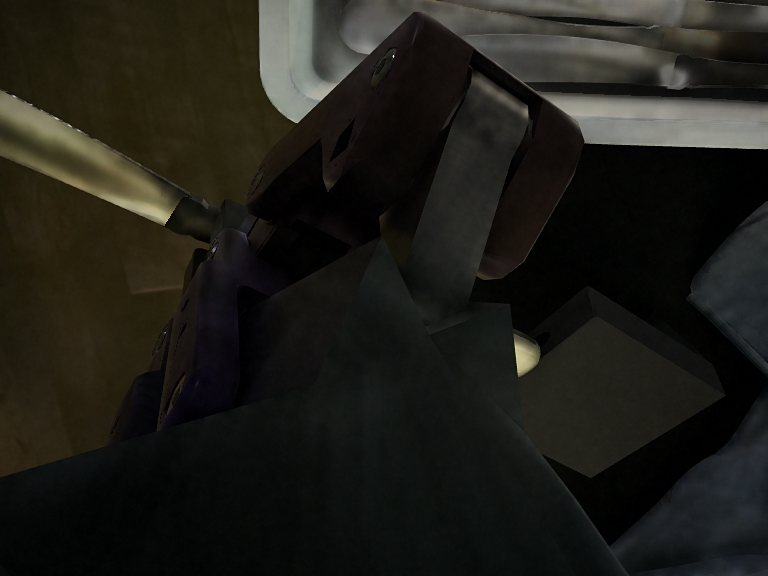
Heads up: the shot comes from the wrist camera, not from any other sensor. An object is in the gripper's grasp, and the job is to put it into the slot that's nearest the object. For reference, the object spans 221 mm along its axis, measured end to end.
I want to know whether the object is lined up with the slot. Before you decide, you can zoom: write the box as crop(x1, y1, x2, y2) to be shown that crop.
crop(460, 290, 610, 440)
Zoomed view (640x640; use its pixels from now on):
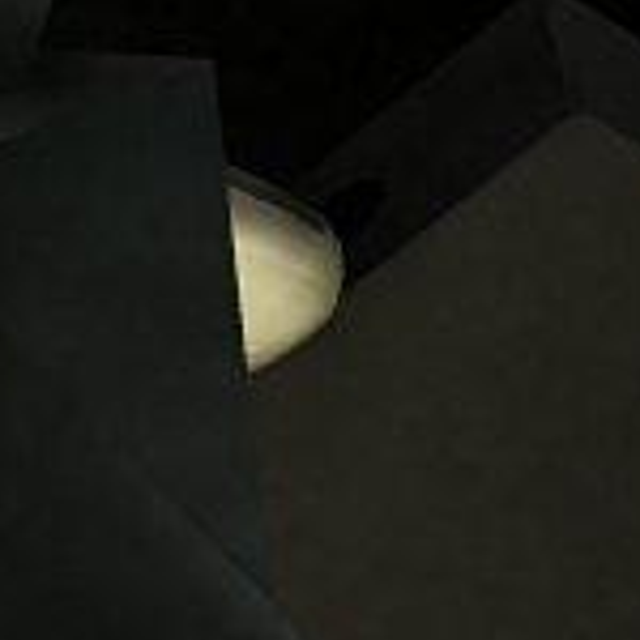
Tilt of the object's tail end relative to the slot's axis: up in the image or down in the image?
Down
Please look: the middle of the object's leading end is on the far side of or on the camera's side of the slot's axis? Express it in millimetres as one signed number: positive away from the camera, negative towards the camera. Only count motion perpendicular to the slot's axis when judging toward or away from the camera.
-10.4
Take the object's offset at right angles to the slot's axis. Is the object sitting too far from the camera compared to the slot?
No
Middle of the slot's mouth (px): (282, 265)
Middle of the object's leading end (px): (302, 331)
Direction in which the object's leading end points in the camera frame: [0.81, 0.37, 0.46]
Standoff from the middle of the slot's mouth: 2.8 mm
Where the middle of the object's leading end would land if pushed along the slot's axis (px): (330, 346)
